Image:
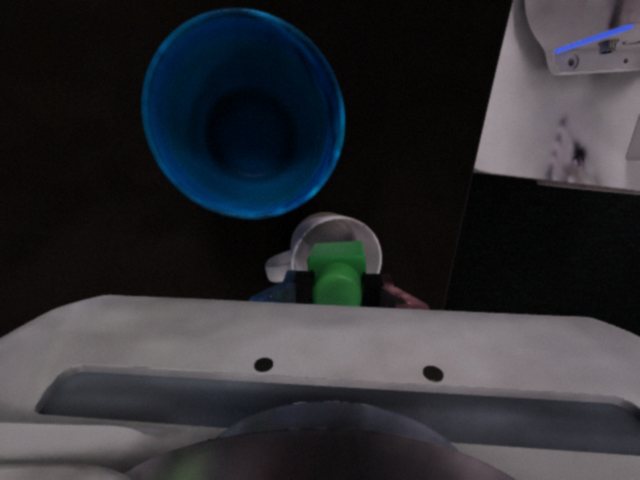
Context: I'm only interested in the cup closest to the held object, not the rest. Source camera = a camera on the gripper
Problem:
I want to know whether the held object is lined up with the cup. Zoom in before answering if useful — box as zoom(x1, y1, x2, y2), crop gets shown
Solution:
zoom(250, 210, 410, 370)
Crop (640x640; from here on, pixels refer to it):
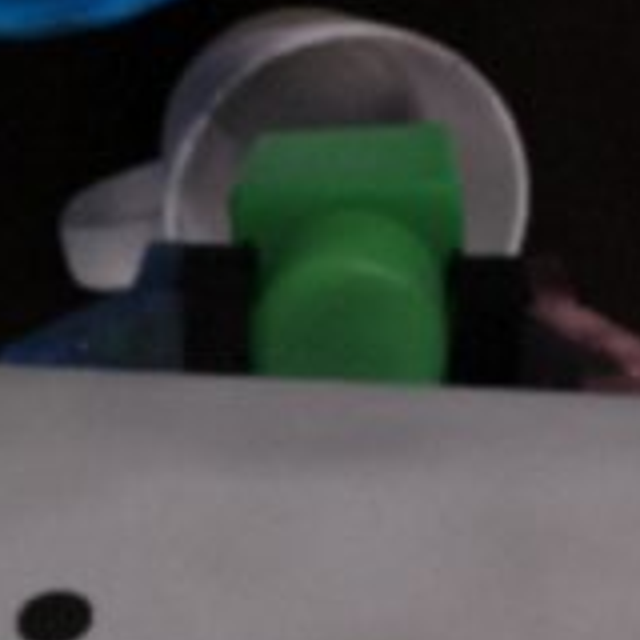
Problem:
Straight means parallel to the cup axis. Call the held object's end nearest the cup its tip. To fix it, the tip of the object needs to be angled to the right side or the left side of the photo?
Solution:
It needs to be angled to the left side.
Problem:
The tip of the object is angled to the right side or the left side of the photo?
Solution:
It is angled to the right side.
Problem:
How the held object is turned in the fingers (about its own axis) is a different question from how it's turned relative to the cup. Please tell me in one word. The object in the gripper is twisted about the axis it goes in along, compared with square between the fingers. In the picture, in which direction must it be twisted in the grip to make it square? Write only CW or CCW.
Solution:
CW
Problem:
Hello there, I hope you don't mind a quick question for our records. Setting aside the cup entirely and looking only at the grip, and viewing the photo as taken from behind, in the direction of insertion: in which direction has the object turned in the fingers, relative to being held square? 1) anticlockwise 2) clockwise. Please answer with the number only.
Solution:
1
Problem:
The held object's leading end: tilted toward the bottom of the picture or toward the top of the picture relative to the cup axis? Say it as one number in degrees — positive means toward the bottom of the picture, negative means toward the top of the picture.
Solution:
+1
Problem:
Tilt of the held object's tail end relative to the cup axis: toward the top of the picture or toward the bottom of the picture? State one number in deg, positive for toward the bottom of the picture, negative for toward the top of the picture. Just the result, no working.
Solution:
-1
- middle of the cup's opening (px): [349, 212]
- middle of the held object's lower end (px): [357, 220]
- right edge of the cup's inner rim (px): [517, 201]
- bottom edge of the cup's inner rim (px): [347, 375]
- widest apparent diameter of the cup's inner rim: 354 px
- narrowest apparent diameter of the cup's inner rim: 324 px
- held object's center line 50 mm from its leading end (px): [347, 342]
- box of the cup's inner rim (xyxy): [176, 38, 516, 375]
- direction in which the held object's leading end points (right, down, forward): [0.09, -0.23, 0.97]
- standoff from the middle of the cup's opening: 5.2 mm
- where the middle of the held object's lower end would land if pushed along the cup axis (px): [350, 210]
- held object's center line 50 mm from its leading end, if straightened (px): [456, 348]
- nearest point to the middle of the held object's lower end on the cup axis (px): [357, 222]
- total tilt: 16 degrees
